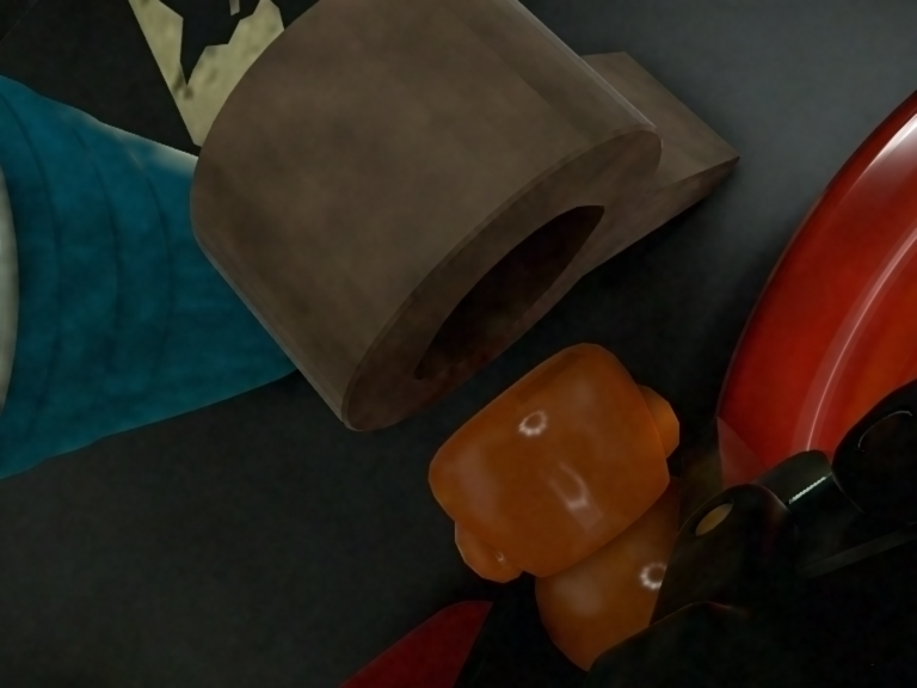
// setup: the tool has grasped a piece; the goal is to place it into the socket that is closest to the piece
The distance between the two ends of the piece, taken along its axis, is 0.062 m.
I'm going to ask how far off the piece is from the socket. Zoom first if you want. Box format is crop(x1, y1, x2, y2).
crop(220, 80, 770, 630)
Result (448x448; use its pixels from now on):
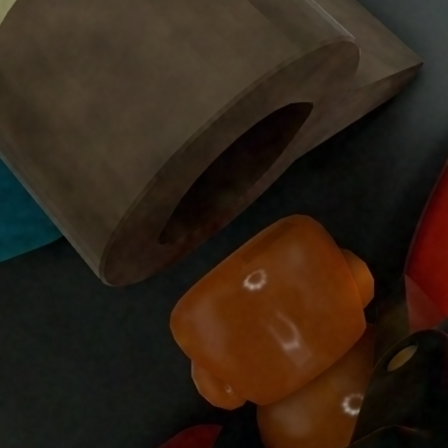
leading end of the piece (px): (226, 258)
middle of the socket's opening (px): (236, 174)
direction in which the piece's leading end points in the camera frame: [-0.62, -0.77, 0.14]
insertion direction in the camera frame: [-0.65, -0.72, 0.24]
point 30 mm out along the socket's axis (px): (341, 286)
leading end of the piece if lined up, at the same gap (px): (274, 215)
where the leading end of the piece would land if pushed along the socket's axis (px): (189, 217)

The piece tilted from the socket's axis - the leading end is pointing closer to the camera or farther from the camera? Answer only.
closer

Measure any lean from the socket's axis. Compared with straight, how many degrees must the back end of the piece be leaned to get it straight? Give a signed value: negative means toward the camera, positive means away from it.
-6°
